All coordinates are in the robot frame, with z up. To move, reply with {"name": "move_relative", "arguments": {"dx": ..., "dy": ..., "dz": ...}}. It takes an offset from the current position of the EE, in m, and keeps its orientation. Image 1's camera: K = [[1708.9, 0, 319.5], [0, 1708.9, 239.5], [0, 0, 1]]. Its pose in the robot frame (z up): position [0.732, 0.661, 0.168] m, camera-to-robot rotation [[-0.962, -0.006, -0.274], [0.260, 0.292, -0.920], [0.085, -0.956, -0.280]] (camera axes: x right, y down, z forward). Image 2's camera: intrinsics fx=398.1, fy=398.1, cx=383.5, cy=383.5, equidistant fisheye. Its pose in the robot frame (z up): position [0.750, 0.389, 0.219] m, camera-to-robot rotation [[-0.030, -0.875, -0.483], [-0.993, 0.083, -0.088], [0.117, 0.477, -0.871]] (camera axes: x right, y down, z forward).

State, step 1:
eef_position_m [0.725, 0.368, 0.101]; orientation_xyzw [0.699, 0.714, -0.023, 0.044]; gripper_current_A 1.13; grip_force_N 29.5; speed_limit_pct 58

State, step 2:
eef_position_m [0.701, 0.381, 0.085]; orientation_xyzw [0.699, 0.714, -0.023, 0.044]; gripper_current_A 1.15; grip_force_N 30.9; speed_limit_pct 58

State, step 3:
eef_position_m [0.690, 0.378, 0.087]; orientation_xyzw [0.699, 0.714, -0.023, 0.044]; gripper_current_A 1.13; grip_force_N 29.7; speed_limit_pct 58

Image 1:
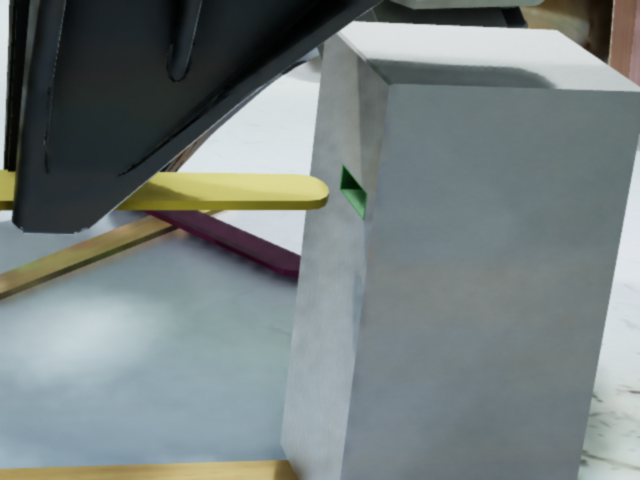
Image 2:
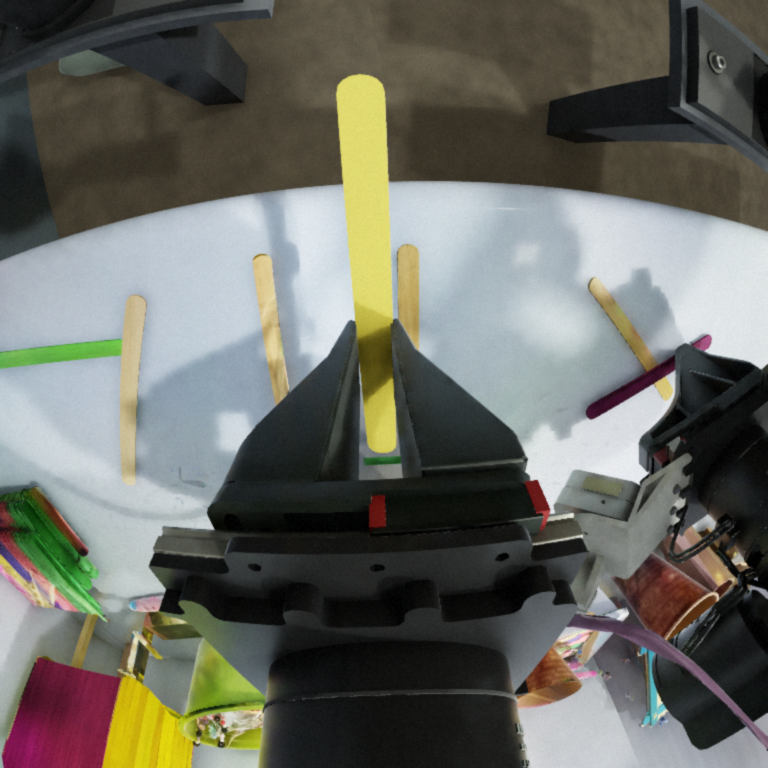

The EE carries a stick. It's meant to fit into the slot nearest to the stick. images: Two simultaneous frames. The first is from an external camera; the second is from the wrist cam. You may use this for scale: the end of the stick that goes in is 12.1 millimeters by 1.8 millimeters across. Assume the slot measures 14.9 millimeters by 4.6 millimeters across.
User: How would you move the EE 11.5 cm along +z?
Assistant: {"name": "move_relative", "arguments": {"dx": 0.000, "dy": 0.000, "dz": 0.115}}
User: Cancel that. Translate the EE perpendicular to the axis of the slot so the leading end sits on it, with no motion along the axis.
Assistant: {"name": "move_relative", "arguments": {"dx": 0.000, "dy": 0.000, "dz": 0.000}}
